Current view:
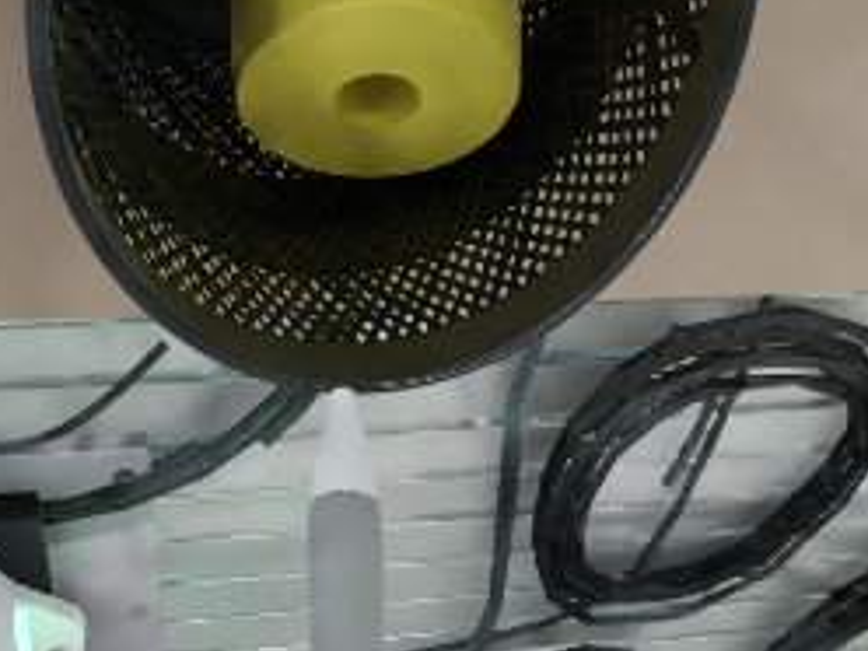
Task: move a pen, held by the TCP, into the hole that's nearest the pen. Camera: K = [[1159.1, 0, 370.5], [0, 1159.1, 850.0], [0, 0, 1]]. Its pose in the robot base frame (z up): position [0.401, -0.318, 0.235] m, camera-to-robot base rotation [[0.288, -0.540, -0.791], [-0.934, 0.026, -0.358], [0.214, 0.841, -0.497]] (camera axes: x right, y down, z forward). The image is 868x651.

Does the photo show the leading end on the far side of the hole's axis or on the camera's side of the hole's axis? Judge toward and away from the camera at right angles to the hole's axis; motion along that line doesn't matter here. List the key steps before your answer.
Leading end at (342, 392), hole at (377, 101)
Gap along the axis ≈ 41.1 mm
Pushed straight in, it lands at (332, 90)
Its miss has a component of 11.8 px towards the camera
Scale that way ≈ 4.38 px/mm
Offset = 11.8 / 4.38 = 2.7 mm
=> Camera's side
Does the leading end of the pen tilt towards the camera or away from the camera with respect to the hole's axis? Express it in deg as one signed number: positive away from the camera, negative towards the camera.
+5
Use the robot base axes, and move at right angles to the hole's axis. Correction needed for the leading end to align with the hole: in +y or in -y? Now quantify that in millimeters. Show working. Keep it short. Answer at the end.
Move right ≈ 6.3 mm, along [0.31, -0.93, 0.19]
Move away from the camera ≈ 2.7 mm, along [-0.77, -0.36, -0.53]
y: 6.3 × -0.93 + 2.7 × -0.36 = -6.8 mm
=> 6.8 mm -y
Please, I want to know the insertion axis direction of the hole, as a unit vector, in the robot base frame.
[0.56, 0.02, -0.83]
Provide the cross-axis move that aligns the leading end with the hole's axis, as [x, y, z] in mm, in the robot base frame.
[-0.1, -6.8, -0.2]
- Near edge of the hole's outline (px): (377, 73)
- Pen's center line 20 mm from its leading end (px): (345, 533)
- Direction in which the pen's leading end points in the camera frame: [-0.02, -1.00, 0.04]
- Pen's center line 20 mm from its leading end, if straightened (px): (346, 536)
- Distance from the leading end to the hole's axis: 6.8 mm
